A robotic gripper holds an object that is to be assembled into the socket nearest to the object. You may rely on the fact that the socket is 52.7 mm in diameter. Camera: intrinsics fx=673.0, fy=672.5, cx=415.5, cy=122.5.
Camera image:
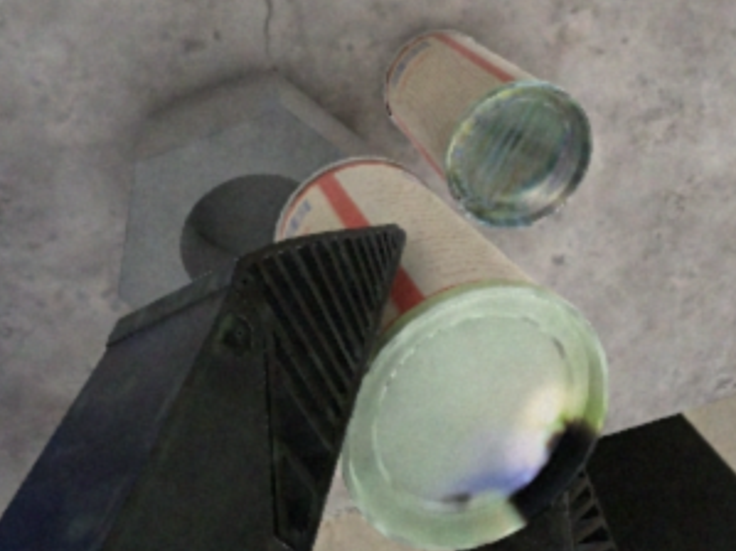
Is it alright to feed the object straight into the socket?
Not yet. Swing the object's tail end 4° left and 6° away from the camera, pivoting on its leading end. Shift the object 31.4 mm left and 15.3 mm away from the camera. Then push it straight in.
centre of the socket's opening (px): (259, 242)
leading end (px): (361, 239)
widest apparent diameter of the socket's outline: 154 px
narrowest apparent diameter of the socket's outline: 132 px
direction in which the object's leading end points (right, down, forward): [-0.32, -0.20, 0.93]
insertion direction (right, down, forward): [-0.27, -0.31, 0.91]
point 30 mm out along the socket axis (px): (264, 288)
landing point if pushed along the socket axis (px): (336, 181)
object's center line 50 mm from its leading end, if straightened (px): (404, 343)
